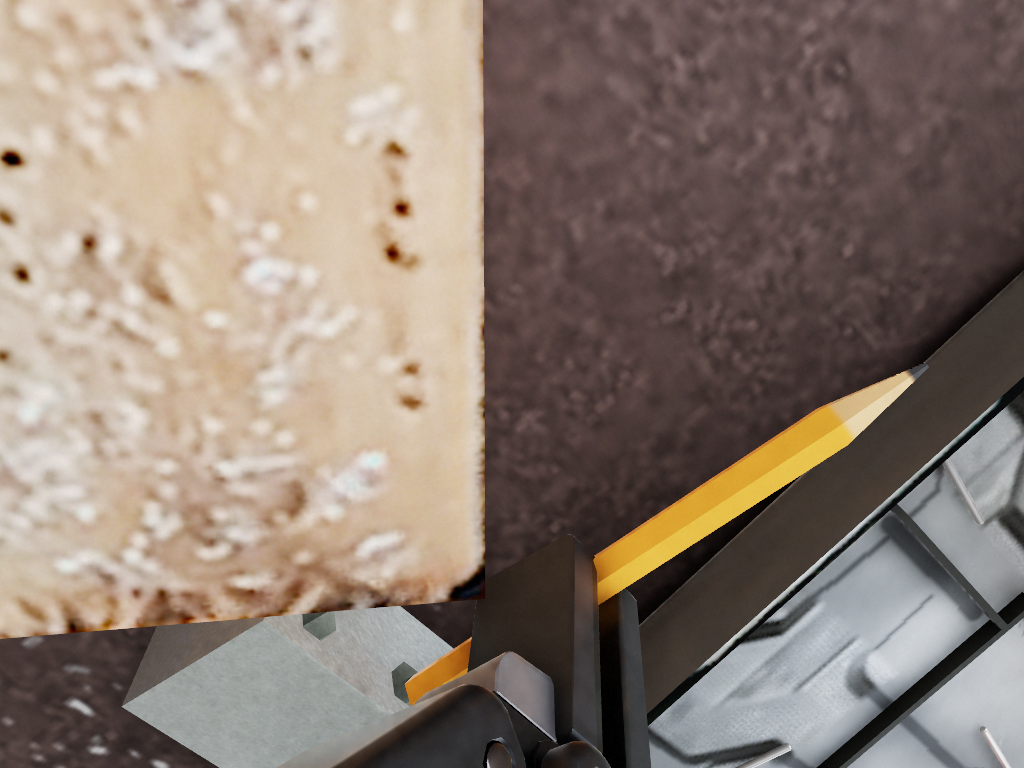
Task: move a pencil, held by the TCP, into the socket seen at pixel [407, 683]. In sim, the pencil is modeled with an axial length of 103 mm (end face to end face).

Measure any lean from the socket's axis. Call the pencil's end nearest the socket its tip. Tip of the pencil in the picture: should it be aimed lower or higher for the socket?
higher
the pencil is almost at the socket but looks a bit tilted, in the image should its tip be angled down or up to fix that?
its tip should be angled up.
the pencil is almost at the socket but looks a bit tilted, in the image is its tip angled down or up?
its tip is angled down.
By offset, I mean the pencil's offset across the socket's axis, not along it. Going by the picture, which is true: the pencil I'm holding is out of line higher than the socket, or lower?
lower
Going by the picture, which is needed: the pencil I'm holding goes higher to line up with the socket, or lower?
higher
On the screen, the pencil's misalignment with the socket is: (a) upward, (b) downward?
(b) downward
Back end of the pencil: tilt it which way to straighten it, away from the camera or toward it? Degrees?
Toward the camera, 12°
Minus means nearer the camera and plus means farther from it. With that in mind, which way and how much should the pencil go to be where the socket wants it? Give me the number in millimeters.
+10.6 mm
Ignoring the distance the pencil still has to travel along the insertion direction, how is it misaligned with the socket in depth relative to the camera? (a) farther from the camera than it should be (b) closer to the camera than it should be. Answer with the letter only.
b
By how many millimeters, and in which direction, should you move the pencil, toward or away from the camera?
10.6 mm away from the camera
